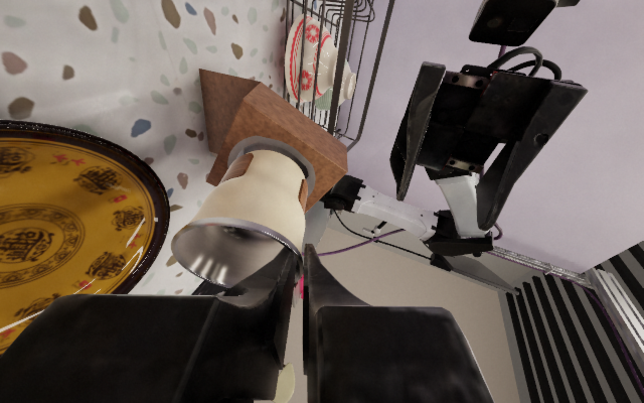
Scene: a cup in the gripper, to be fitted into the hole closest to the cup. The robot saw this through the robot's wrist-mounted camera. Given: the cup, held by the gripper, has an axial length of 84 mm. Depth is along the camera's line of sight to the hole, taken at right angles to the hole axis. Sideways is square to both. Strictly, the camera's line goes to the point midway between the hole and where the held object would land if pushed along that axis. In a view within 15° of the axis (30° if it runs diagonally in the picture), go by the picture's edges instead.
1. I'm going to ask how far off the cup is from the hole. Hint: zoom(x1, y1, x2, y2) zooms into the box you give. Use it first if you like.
zoom(190, 130, 380, 320)
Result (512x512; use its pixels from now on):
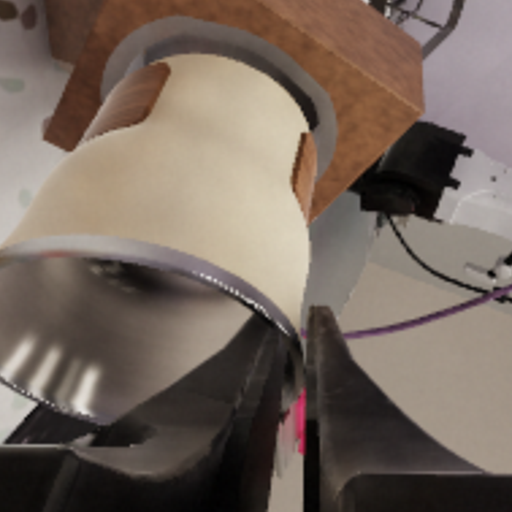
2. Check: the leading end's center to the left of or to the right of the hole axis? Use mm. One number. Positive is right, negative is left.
0.3
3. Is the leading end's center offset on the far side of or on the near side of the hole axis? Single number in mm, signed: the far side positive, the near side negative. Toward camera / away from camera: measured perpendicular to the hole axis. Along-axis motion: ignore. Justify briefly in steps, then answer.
Leading end at [216, 137], hole at [220, 125]
Gap along the axis ≈ 11.7 mm
Pushed straight in, it lands at [225, 117]
Its miss has a component of 9.0 px to the near side
Scale that way ≈ 2.21 px/mm
Offset = 9.0 / 2.21 = 4.1 mm
Answer: -4.1
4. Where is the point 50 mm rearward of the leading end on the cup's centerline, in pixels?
[175, 250]
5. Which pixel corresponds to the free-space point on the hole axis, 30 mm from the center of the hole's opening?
[198, 180]
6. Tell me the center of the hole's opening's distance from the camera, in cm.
20.6 cm
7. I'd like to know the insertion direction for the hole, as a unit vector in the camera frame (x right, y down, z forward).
[0.06, -0.67, 0.74]
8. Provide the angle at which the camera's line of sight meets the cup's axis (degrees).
41°
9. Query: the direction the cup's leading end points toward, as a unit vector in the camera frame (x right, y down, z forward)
[0.05, -0.68, 0.73]
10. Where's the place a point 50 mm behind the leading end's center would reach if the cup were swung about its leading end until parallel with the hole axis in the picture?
[172, 248]
